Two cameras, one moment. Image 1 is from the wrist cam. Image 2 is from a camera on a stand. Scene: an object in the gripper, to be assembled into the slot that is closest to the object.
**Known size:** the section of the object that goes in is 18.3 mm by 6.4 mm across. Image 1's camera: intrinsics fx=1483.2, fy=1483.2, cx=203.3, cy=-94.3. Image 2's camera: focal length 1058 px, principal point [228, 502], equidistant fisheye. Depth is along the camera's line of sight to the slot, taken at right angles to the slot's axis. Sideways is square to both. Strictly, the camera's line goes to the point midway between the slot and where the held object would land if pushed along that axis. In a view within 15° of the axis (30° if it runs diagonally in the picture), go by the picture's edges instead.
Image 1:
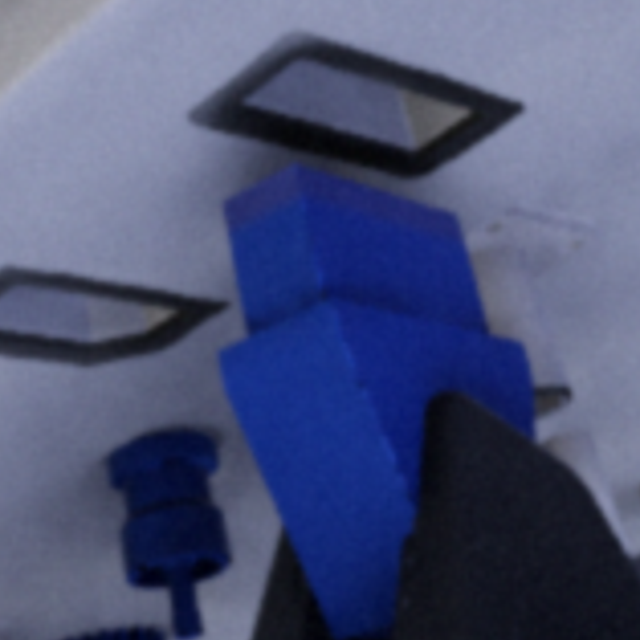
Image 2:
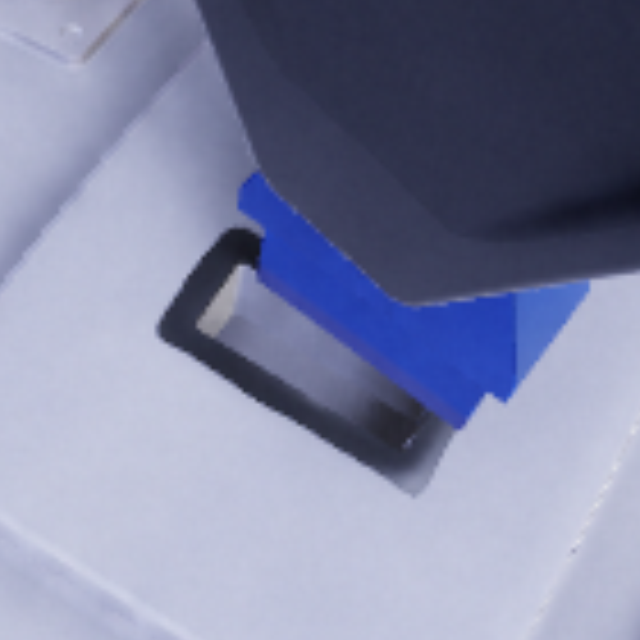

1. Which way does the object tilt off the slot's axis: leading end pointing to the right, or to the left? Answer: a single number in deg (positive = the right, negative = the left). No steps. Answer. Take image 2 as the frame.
1
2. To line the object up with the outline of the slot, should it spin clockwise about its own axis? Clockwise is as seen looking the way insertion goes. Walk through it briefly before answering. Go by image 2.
Across its leading end, its midline runs from [282, 251] to [484, 400]
Matched to the slot, that would run from [274, 260] to [491, 389]
So it's rolled about 7° clockwise
=> no
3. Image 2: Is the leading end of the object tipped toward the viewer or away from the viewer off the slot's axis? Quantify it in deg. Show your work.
Leading end at [382, 323]
10 mm back along its center line: [411, 252]
If it were straight, that would be at [412, 260]
The difference has a component of 7.1 px away from the viewer
At about 13.41 px/mm, that's 7.1 / 13.41 = 0.5 mm
Its rear end leans asin(0.5 / 10) = 3° that way, so its leading end points toward the viewer
=> toward, 3°
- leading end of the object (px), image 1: [344, 208]
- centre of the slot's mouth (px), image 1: [363, 112]
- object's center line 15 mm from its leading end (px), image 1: [397, 431]
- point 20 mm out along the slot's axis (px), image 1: [436, 382]
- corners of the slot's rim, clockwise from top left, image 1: [229, 110], [300, 56], [488, 115], [417, 162]
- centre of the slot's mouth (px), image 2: [321, 352]
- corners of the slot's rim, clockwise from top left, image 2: [242, 255], [448, 381], [403, 456], [191, 325]
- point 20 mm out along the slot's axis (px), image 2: [366, 229]
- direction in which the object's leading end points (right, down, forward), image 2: [-0.05, 0.30, 0.95]
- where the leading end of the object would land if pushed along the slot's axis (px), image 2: [363, 363]
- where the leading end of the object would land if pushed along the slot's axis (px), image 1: [320, 111]
